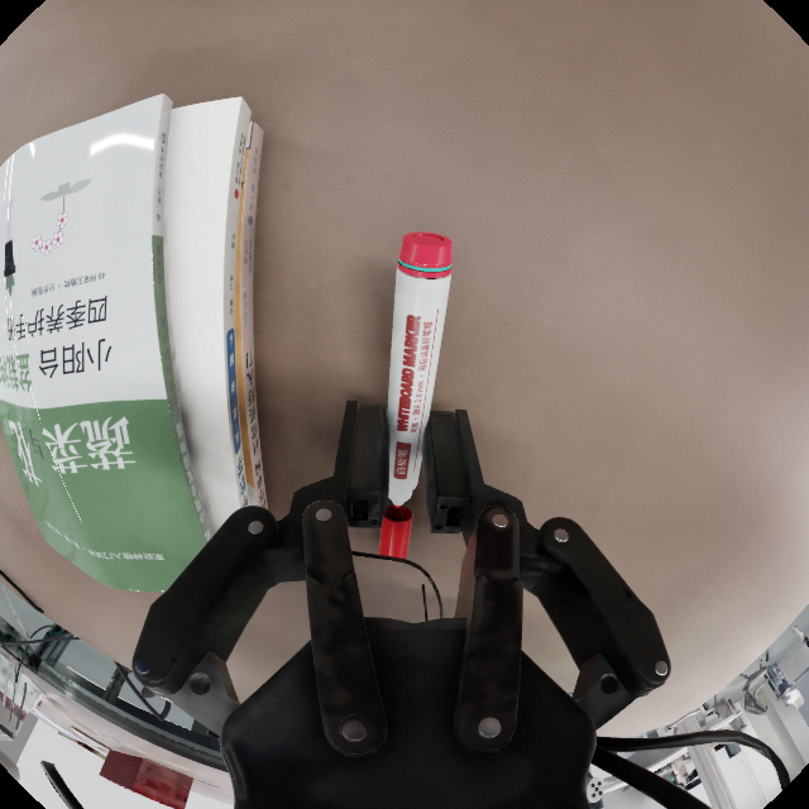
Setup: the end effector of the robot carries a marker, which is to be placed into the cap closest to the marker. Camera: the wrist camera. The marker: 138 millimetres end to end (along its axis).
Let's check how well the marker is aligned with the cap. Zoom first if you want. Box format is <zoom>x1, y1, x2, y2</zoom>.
<zoom>330, 420, 460, 550</zoom>
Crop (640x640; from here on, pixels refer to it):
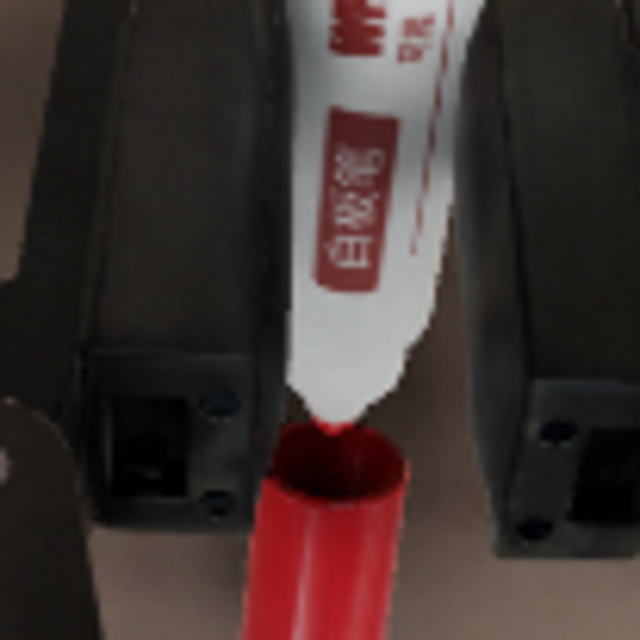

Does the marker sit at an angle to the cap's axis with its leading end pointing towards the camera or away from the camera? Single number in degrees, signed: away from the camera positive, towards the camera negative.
21
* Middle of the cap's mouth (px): [332, 461]
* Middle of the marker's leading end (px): [332, 428]
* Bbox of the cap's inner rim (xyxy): [270, 424, 394, 500]
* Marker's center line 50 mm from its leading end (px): [367, 121]
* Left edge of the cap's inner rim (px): [269, 454]
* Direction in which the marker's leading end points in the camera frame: [-0.08, 0.74, 0.67]
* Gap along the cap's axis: 5 mm
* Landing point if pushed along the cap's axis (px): [328, 464]
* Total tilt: 21°
